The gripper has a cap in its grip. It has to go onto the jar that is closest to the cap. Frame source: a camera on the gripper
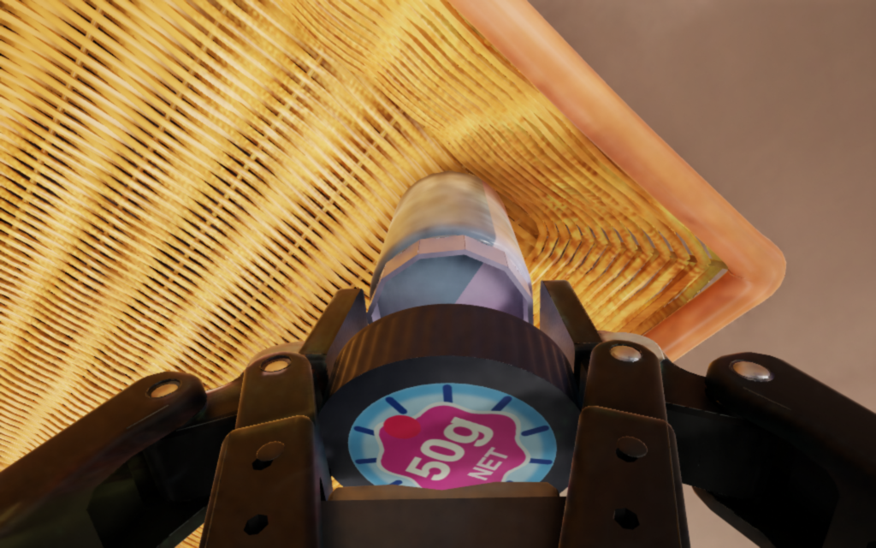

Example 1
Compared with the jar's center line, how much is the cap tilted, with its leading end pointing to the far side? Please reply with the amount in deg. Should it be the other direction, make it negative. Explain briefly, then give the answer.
If it were straight, the cap would be seen about 43° from end-on
It's seen about 50° from end-on
Its rear end leans 50 - 43 = 7° to the far side, so its leading end points to the near side
=> -7
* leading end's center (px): [451, 396]
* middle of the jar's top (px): [450, 326]
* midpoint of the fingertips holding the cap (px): [456, 315]
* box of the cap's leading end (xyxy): [331, 302, 574, 466]
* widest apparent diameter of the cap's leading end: 243 px
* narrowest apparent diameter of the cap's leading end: 164 px
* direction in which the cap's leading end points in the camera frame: [0.04, -0.56, 0.82]
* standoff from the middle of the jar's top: 26.9 mm
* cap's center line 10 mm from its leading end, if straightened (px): [451, 433]
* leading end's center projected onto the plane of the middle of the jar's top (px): [451, 327]
